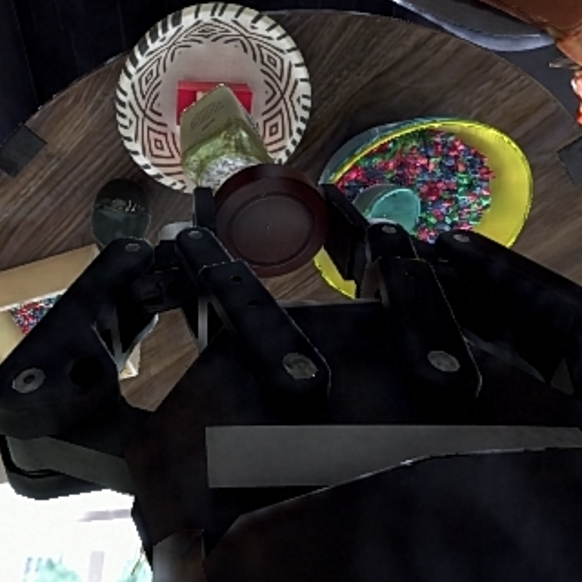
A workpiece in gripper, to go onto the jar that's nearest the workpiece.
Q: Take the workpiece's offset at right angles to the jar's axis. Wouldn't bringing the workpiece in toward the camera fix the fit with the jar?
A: No
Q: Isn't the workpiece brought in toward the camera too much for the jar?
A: Yes
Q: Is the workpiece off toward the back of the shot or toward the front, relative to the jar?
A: Toward the front
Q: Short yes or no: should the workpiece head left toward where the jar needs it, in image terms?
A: Yes
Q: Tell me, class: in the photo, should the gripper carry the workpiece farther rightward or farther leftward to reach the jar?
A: It should carry it farther leftward.
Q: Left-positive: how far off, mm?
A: -9.4 mm
